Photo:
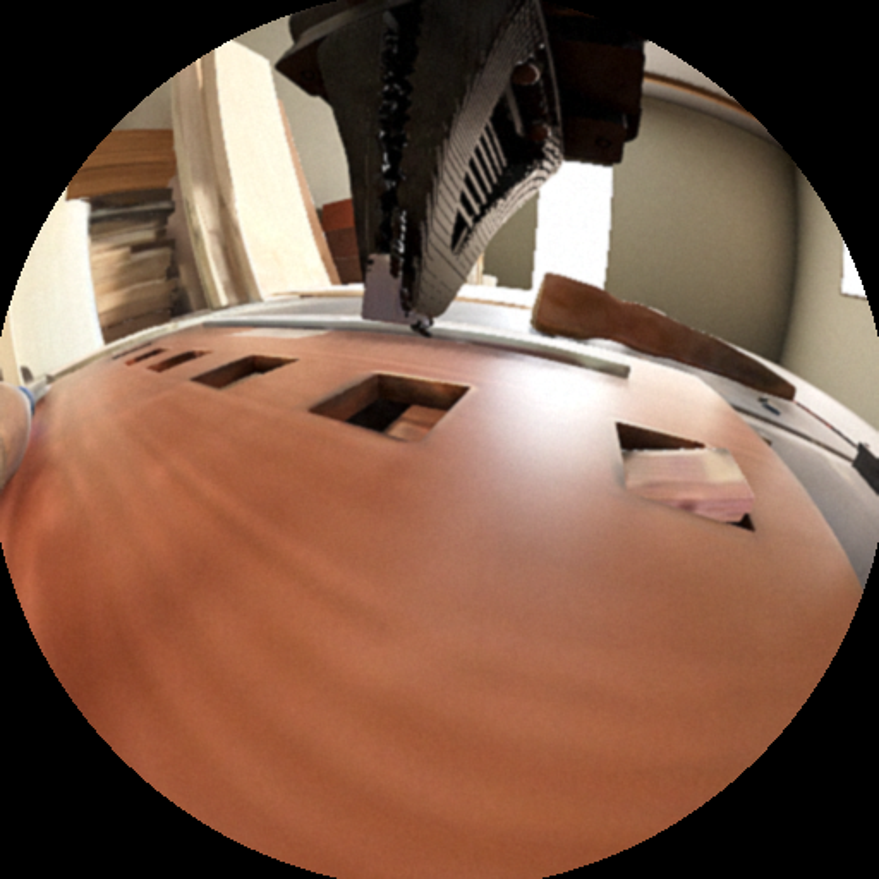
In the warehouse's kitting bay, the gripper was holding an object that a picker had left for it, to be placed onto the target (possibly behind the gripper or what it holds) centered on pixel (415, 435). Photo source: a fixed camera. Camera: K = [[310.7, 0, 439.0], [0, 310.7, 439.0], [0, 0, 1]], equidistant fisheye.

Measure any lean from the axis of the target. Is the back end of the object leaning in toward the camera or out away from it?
away

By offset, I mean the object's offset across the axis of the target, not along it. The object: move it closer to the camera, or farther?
Farther

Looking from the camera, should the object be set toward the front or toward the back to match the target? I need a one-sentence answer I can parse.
It should be set toward the back.

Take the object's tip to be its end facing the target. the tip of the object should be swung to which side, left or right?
right

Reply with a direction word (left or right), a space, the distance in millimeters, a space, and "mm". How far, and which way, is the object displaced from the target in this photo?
left 4 mm

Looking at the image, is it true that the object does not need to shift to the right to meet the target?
No

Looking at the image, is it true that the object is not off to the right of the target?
Yes
